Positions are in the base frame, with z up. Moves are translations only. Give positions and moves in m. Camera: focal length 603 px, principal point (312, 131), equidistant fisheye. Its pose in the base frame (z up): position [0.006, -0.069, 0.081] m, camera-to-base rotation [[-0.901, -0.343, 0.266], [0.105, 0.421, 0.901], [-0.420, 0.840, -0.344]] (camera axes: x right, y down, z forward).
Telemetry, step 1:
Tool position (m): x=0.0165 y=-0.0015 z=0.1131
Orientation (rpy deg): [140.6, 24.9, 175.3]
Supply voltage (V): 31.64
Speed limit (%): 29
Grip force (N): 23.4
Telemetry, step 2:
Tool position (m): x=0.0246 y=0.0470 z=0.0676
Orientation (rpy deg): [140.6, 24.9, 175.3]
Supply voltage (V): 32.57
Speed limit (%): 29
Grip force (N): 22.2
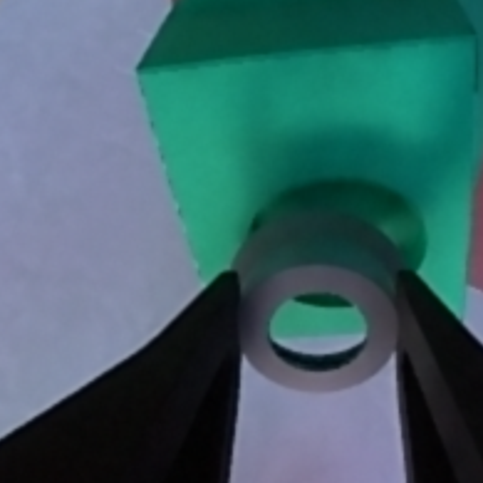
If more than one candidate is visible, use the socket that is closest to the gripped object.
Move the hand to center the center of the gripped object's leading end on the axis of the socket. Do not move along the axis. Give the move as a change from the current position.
x=-0.0029 y=-0.0036 z=-0.0041
